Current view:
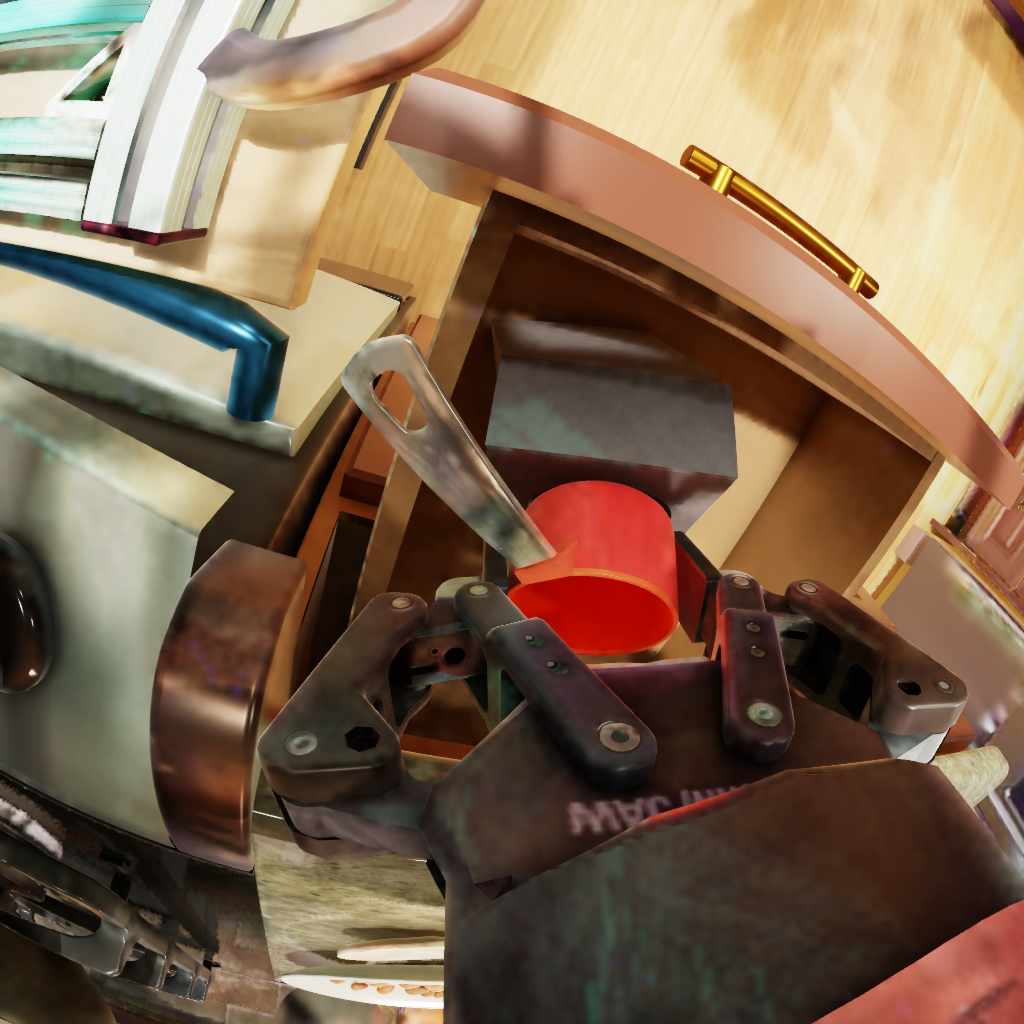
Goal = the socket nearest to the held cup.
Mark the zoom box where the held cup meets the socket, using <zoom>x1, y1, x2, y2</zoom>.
<zoom>410, 330, 740, 660</zoom>
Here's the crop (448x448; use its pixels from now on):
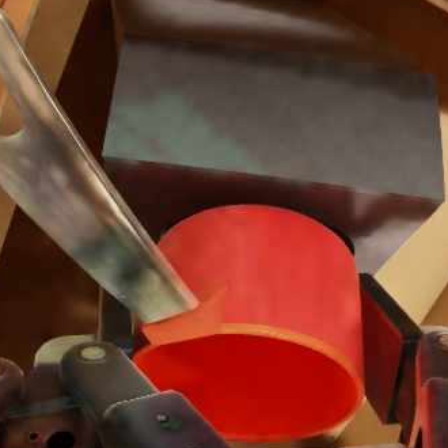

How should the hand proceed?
Swing the held cup's rear end 18° away from the camera, pivoting on its leading end. Shift the held cup 17 mm away from the camera. Then slide it straight in.
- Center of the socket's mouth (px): (257, 248)
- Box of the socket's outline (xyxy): [160, 208, 354, 280]
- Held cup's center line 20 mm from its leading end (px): (248, 335)
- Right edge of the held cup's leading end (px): (351, 274)
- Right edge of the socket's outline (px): (353, 256)
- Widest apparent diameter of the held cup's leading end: 195 px
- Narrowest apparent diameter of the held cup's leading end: 120 px
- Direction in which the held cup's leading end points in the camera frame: [0.17, -0.77, 0.61]
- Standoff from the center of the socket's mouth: 11 mm
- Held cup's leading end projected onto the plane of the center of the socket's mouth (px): (257, 225)
